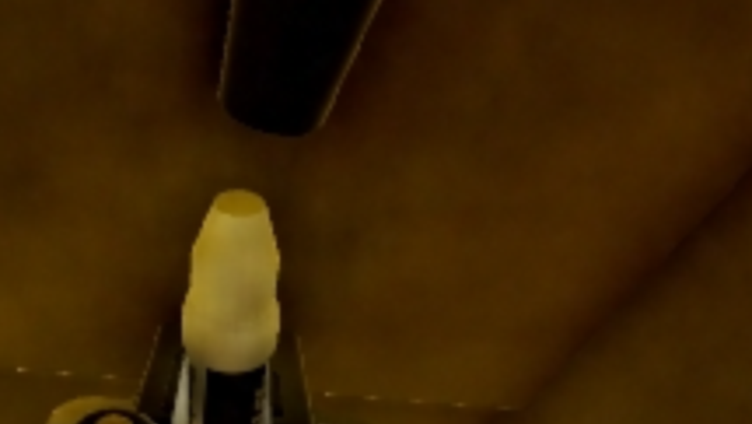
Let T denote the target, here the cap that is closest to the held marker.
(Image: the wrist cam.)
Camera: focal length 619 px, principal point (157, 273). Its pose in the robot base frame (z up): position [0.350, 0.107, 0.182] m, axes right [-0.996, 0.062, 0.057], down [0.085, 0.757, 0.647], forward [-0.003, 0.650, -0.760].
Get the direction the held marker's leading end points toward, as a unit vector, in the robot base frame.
[-0.06, -1.00, -0.06]

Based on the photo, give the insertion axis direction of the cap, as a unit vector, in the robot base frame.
[-0.22, -0.98, 0.01]

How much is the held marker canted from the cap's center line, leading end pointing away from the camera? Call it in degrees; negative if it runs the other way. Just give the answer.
1

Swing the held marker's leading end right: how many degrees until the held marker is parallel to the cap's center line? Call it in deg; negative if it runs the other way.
10

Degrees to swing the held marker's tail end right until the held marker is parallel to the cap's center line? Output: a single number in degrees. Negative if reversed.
-10

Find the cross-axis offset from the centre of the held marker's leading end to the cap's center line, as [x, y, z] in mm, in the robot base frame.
[-1.1, 0.2, -2.1]

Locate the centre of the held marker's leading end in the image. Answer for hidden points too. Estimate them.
(239, 203)

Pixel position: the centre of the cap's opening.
(270, 107)

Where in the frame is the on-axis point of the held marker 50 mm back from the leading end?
(222, 416)

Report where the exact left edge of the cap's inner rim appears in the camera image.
(220, 94)

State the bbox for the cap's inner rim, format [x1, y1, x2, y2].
[219, 85, 320, 133]

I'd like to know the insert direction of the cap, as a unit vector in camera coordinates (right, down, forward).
[0.16, -0.75, -0.64]

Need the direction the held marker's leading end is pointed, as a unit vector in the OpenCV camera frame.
[-0.01, -0.80, -0.60]

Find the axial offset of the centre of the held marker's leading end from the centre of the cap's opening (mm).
15 mm

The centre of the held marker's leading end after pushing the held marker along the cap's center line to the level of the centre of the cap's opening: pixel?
(265, 113)
